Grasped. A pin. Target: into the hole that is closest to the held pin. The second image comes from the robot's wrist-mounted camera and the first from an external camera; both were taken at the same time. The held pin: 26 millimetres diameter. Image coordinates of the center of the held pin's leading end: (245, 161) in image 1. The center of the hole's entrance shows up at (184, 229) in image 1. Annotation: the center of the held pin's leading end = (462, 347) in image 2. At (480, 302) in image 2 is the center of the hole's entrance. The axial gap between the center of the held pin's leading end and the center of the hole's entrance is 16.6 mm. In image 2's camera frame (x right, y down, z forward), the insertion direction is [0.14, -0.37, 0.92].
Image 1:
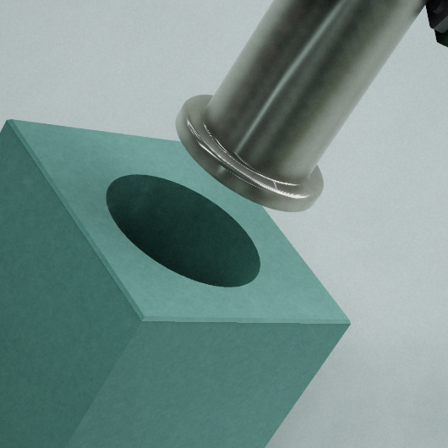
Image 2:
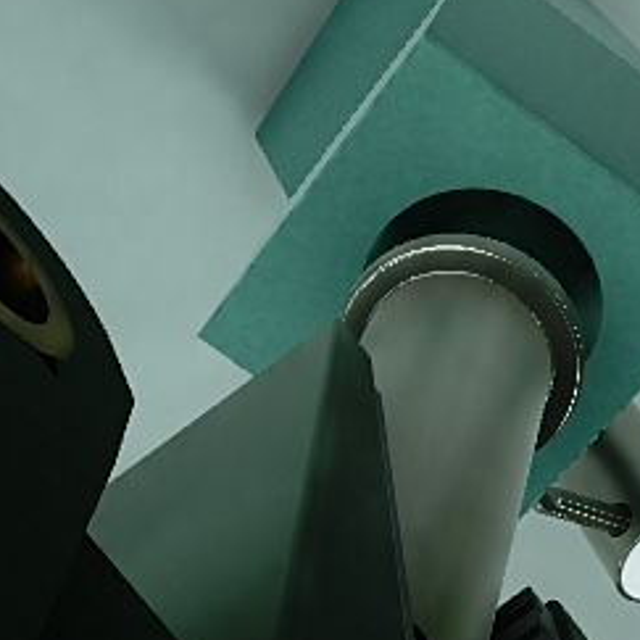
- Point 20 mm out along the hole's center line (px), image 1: (242, 134)
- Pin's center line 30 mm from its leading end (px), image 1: (344, 9)

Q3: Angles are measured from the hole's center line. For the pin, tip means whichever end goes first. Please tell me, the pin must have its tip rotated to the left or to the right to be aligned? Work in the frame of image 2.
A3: To the left.

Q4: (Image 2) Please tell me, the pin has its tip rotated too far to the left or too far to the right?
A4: Too far to the right.

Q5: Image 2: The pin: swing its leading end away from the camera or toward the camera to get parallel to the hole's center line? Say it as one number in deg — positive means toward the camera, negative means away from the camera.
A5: 1
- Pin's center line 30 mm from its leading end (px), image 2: (405, 497)
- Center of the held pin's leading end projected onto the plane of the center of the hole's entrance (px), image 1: (197, 238)
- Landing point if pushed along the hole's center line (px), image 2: (481, 282)

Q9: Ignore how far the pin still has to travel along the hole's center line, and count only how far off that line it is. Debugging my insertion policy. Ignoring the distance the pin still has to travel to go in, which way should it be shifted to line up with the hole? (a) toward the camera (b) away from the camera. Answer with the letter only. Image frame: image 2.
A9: b
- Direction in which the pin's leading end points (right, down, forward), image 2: [0.16, -0.35, 0.92]

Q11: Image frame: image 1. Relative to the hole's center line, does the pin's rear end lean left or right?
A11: Right
